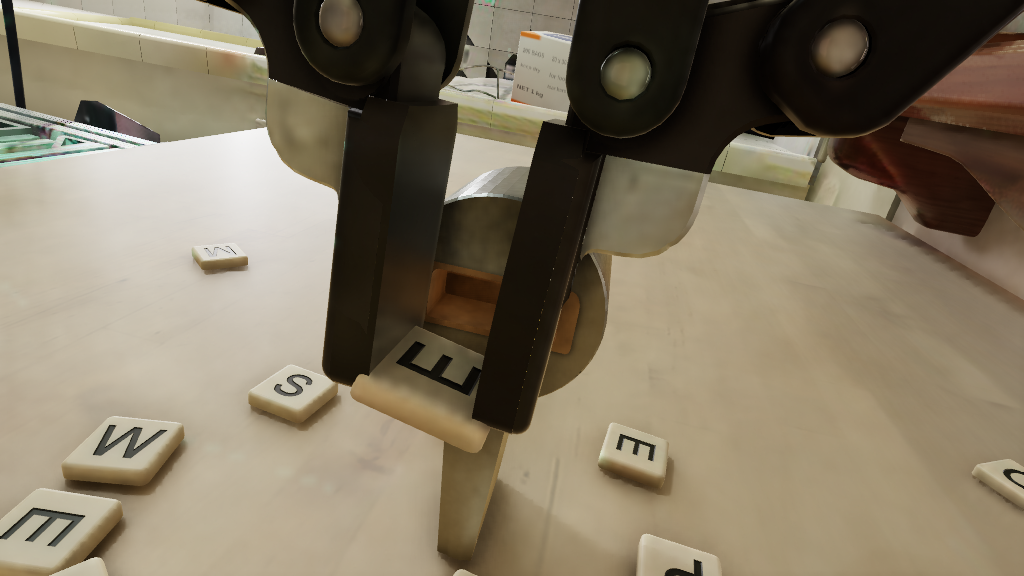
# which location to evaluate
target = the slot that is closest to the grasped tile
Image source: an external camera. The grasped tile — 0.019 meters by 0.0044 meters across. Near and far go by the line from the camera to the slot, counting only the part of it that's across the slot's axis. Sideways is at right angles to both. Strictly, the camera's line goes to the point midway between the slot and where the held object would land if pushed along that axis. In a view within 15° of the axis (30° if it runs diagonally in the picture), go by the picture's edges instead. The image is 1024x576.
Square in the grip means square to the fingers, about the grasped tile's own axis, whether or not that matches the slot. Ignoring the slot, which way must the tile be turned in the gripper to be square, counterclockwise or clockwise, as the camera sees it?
It must be turned counterclockwise in the gripper.
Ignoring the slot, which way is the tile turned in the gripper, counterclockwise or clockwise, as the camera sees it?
It's turned clockwise in the gripper.
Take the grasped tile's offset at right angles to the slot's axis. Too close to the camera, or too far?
Too far.
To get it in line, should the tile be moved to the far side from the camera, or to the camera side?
To the camera side, 3.7 mm.
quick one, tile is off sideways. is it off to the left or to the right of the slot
to the left
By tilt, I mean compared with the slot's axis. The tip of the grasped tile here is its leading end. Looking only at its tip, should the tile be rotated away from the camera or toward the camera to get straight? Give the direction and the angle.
Toward the camera, 4.3°
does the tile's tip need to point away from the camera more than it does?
no
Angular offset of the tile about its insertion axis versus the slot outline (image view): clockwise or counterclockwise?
clockwise
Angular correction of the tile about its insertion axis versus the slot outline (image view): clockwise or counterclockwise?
counterclockwise
